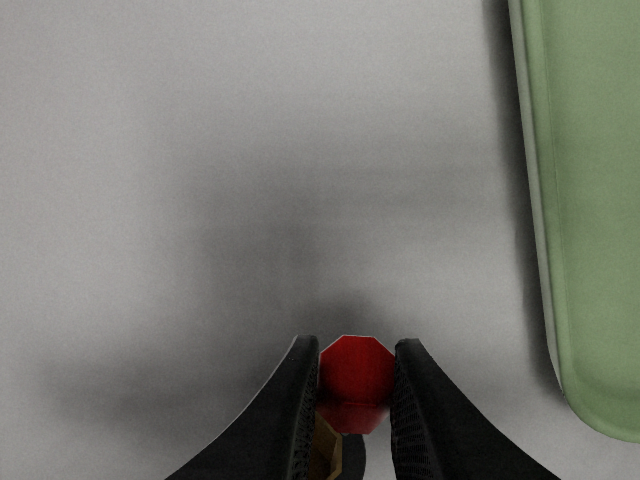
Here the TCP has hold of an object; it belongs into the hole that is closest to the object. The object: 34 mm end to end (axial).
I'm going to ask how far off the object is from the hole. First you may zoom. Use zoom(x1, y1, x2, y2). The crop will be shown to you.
zoom(240, 250, 470, 480)
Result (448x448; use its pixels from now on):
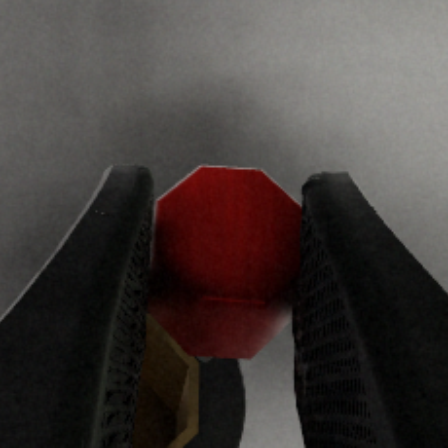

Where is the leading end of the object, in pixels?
(204, 354)

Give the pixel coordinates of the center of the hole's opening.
(116, 390)

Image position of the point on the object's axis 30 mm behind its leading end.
(228, 249)

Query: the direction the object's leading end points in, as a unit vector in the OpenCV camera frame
[-0.05, 0.67, 0.74]

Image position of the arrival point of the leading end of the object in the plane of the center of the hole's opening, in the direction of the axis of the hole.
(193, 394)
